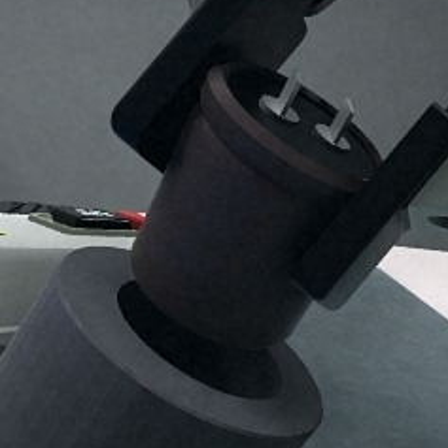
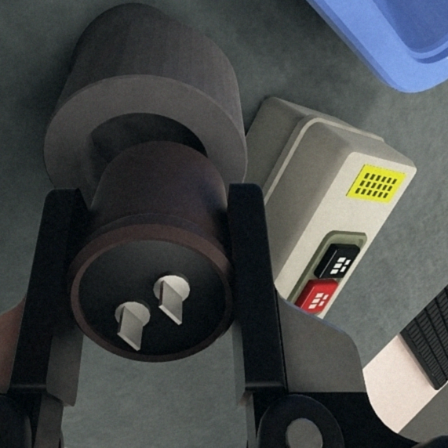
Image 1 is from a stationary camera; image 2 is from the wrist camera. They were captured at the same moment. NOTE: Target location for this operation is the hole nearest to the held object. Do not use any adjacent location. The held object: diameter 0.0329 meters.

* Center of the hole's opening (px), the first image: (206, 338)
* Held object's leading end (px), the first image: (216, 291)
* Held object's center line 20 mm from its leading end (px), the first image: (260, 210)
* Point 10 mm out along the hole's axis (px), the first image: (233, 300)
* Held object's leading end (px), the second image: (162, 196)
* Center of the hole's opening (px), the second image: (144, 166)
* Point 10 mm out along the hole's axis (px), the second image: (141, 191)
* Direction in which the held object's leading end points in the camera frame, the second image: [0.02, -0.41, 0.91]
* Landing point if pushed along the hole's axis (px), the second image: (163, 177)
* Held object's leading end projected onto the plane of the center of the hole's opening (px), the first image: (196, 319)

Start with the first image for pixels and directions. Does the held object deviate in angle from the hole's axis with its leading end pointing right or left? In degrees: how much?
5 degrees right

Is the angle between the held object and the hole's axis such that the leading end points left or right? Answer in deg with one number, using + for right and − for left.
5

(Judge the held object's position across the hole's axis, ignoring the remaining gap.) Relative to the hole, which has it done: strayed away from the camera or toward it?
away

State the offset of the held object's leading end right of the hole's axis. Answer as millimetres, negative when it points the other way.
-3.4

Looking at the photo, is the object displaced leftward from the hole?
Yes

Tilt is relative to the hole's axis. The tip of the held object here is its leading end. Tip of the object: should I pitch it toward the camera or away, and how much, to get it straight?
Toward, 12°

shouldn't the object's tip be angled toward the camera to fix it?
yes
